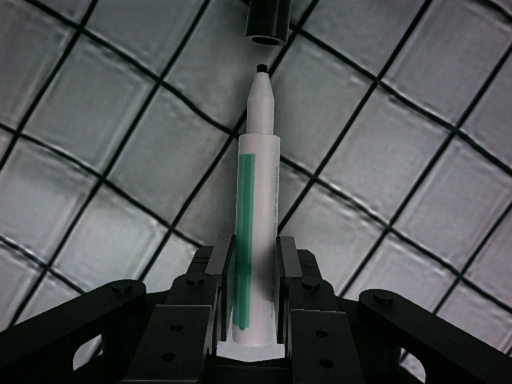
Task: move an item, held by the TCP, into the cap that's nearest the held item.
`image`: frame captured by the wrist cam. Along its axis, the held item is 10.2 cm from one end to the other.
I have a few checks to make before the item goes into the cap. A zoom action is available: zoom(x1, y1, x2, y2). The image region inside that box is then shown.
zoom(200, 10, 350, 160)
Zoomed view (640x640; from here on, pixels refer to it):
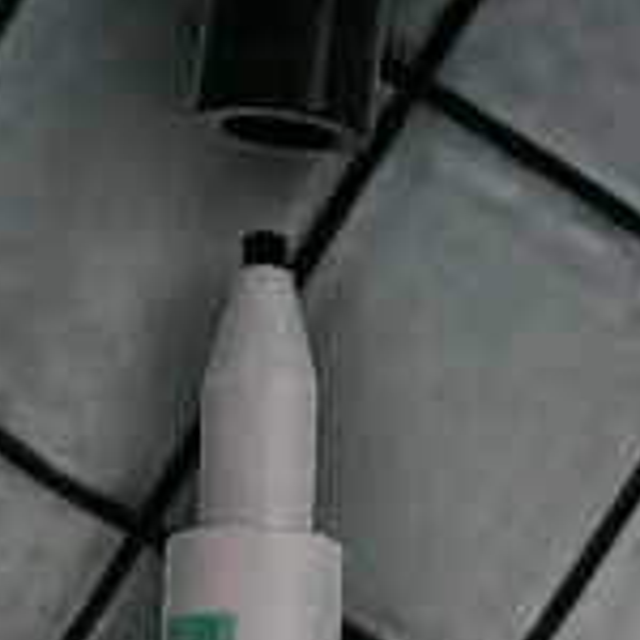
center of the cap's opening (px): (280, 133)
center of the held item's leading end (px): (265, 239)
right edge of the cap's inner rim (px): (339, 140)
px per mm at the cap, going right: 11.5
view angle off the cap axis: 77°
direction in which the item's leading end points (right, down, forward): [0.04, -1.00, 0.06]
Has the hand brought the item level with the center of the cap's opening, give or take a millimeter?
no
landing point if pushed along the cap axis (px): (277, 138)
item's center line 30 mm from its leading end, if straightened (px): (223, 578)
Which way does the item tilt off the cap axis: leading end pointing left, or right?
left
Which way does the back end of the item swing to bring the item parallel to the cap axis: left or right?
left
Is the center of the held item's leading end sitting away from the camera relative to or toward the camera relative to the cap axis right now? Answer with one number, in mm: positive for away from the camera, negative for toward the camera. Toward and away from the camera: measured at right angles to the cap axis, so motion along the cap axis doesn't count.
1.9
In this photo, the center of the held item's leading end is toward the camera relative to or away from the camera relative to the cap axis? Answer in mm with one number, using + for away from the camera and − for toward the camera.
1.9
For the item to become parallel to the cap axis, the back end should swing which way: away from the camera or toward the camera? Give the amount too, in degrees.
away, 11°
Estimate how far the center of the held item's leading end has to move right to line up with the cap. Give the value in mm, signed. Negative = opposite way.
0.2
